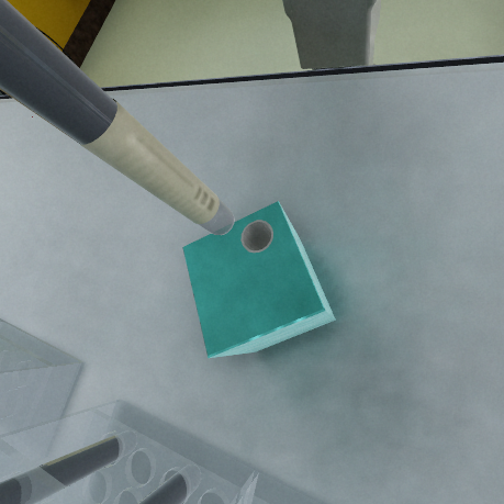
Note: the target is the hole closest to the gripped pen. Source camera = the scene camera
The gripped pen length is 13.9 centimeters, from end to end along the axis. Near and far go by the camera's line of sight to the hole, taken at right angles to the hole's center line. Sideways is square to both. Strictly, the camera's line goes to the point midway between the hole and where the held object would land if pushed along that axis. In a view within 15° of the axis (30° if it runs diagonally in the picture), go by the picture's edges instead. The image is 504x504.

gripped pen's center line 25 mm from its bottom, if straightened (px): (175, 181)
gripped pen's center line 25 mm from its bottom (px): (169, 179)
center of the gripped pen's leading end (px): (223, 223)
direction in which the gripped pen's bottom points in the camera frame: [0.36, 0.33, 0.87]
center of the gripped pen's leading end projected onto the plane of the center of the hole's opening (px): (238, 236)
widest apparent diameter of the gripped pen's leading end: 28 px
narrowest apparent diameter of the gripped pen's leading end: 21 px
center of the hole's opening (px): (256, 236)
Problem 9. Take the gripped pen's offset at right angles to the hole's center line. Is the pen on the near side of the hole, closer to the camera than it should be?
No
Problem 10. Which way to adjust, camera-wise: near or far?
Near.
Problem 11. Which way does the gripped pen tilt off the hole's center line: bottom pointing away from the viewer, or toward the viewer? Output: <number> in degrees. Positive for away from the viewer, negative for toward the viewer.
-5
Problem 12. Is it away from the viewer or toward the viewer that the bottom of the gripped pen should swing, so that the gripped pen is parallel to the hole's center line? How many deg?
5° away
